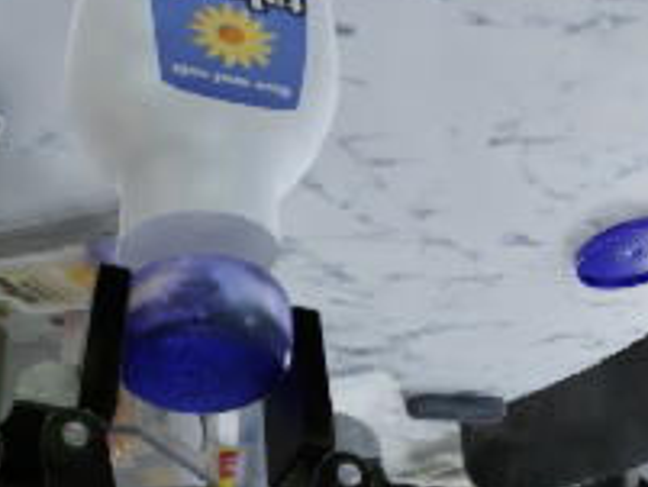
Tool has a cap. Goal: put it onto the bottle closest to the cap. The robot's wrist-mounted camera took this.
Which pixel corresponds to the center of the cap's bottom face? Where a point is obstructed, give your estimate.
(201, 312)
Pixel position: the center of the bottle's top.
(198, 255)
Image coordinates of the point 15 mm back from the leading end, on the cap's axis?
(200, 367)
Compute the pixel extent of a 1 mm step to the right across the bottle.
4.5
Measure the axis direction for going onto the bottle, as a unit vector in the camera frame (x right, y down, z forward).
[-0.04, -0.91, 0.42]
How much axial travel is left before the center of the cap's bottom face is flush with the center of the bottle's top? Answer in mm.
10.6 mm
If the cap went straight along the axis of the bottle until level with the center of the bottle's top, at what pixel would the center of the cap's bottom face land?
(201, 271)
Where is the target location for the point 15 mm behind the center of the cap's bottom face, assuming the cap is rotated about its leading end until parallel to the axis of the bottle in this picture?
(202, 375)
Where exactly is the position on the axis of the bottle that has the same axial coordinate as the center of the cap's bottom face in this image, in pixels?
(198, 298)
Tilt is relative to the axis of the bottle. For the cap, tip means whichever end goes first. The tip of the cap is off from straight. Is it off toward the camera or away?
away
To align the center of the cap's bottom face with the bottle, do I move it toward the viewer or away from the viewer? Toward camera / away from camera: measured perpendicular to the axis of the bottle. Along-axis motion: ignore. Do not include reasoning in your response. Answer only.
Toward
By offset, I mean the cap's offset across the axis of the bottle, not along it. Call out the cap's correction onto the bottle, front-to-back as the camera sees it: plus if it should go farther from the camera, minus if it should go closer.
-7.3 mm
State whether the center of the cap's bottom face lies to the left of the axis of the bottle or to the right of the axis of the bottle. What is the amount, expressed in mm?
Right, 0.7 mm
